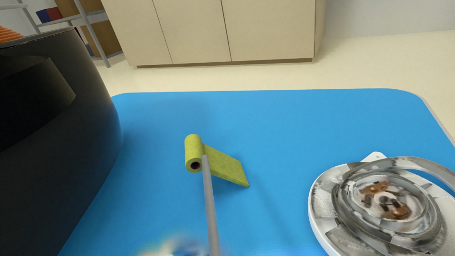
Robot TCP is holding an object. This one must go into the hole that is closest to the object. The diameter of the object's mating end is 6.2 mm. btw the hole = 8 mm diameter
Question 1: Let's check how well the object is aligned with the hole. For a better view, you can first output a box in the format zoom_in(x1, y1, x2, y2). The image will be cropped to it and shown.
zoom_in(160, 120, 260, 220)
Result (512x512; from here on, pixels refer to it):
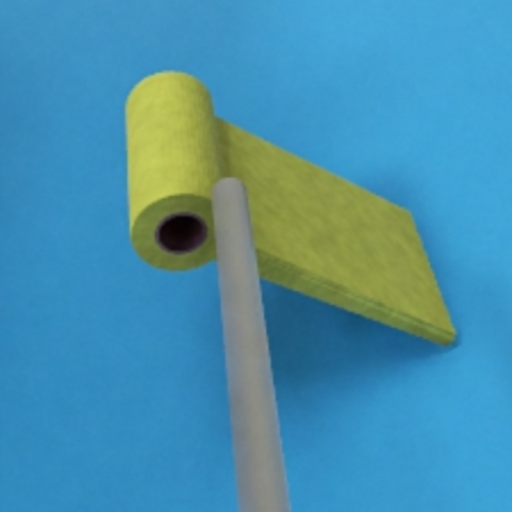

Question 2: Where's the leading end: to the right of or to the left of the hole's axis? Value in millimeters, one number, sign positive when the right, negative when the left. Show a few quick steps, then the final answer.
Leading end at (228, 191), hole at (181, 233)
Gap along the axis ≈ 1.4 mm
Pushed straight in, it lands at (228, 186)
Its miss has a component of 52.2 px to the right
Scale that way ≈ 5.8 px/mm
Offset = 52.2 / 5.8 = 9.0 mm
So: 9.0

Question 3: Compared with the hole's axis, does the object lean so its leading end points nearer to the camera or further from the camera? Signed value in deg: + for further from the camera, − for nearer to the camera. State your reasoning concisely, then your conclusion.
If it were straight, the object would be seen about 38° from end-on
It's seen about 33° from end-on
Its back end leans 38 - 33 = 5° nearer to the camera, so its leading end points further from the camera
So: 5

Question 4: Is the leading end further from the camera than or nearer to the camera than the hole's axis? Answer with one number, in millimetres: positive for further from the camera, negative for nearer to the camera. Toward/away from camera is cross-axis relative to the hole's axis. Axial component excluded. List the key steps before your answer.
Leading end at (228, 191), hole at (181, 233)
Gap along the axis ≈ 1.4 mm
Pushed straight in, it lands at (228, 186)
Its miss has a component of 40.1 px nearer to the camera
Scale that way ≈ 4.5 px/mm
Offset = 40.1 / 4.5 = 8.9 mm
So: -8.9

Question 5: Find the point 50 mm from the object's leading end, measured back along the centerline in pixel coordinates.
(253, 397)

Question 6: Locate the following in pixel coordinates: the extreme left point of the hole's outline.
(158, 236)

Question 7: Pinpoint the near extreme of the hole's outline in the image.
(178, 215)

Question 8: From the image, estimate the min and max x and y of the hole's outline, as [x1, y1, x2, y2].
[158, 215, 204, 251]

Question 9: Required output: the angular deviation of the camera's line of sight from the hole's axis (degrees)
40°

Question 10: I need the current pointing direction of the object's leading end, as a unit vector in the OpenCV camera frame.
[-0.16, -0.42, 0.89]
